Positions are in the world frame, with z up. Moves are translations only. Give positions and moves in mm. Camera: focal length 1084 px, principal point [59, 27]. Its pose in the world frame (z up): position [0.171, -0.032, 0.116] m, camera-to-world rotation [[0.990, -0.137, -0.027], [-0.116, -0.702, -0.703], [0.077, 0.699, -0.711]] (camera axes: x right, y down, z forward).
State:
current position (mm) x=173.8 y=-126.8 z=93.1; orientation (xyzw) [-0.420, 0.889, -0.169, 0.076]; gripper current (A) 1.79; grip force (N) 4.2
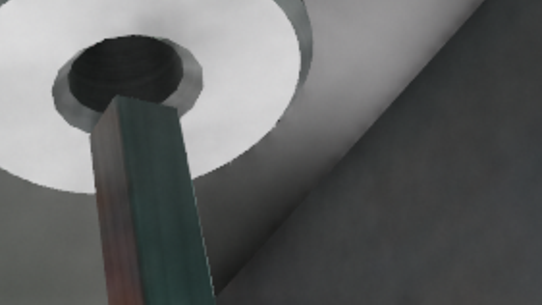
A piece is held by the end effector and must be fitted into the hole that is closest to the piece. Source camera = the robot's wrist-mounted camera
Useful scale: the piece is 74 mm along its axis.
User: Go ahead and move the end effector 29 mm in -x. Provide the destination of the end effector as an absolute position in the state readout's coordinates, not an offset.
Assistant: x=144.8 y=-126.8 z=93.1
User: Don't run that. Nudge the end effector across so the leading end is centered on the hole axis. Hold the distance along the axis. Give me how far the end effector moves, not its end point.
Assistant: x=0.0 y=-0.2 z=0.0
